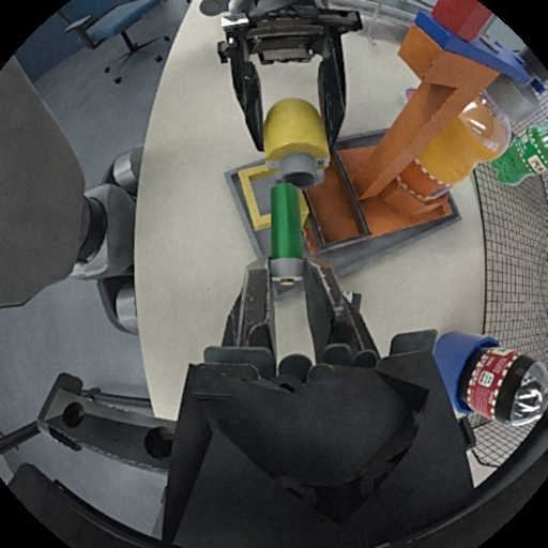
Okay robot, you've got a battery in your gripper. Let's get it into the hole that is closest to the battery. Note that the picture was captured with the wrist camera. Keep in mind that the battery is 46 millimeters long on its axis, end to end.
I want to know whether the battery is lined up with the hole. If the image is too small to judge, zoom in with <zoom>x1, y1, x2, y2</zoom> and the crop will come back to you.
<zoom>210, 120, 370, 280</zoom>
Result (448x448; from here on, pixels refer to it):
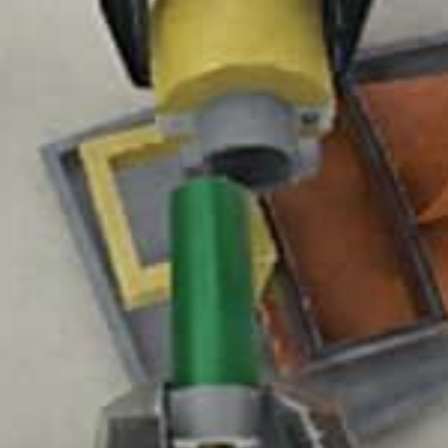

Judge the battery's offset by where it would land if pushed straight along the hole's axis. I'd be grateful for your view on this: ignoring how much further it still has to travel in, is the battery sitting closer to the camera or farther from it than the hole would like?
closer

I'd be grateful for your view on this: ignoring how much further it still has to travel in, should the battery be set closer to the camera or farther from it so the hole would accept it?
farther
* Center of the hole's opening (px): (250, 171)
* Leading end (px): (208, 195)
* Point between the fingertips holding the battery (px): (213, 398)
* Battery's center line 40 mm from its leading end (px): (215, 419)
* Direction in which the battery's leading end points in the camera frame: [-0.02, -0.99, 0.14]
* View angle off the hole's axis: 59°

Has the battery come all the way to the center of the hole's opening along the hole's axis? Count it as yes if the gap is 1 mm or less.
No
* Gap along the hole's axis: 6.5 mm
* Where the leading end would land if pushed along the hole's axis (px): (206, 165)
